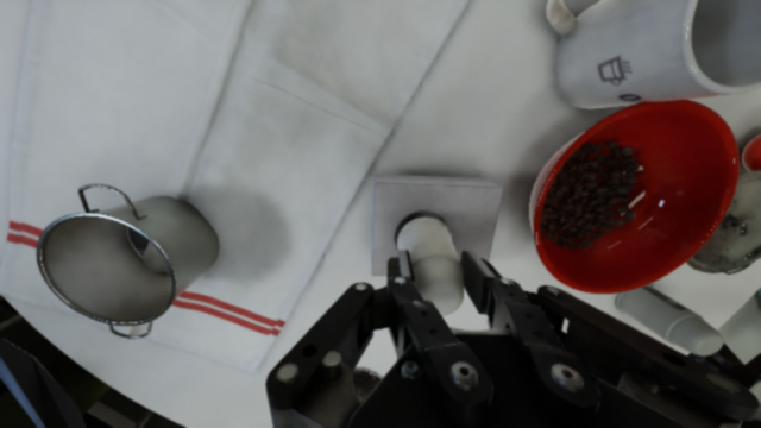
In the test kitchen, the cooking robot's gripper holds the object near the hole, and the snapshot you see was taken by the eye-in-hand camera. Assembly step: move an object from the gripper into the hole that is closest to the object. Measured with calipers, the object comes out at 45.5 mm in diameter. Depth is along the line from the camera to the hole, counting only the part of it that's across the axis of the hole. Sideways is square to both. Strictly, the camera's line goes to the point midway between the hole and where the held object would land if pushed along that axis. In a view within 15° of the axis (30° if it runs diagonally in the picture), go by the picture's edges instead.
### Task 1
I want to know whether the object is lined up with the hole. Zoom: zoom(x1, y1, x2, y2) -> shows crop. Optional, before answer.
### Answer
zoom(350, 200, 500, 350)
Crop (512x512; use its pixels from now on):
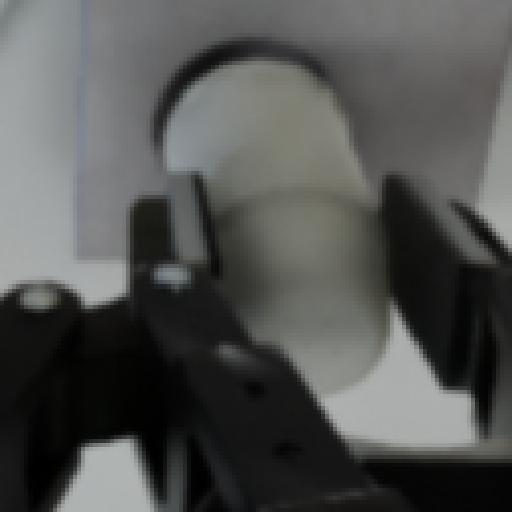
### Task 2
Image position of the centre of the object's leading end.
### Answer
[255, 144]
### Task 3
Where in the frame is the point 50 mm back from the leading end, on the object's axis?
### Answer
[293, 266]
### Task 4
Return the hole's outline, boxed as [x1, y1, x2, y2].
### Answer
[152, 37, 344, 215]
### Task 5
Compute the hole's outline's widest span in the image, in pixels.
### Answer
194 px
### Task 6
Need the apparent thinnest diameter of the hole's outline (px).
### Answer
174 px
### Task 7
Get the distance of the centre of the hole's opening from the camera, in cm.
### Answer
22.2 cm
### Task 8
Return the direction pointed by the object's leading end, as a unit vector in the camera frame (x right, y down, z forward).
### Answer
[0.02, -0.37, 0.93]
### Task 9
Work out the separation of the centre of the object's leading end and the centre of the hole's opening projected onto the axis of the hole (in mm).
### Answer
9.4 mm
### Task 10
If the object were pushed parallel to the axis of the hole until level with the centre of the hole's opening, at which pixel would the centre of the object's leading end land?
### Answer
[247, 128]
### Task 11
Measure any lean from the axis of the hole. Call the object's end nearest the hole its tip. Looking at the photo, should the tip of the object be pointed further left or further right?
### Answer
It should be pointed further left.
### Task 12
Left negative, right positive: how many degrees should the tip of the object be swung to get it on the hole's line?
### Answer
-4°
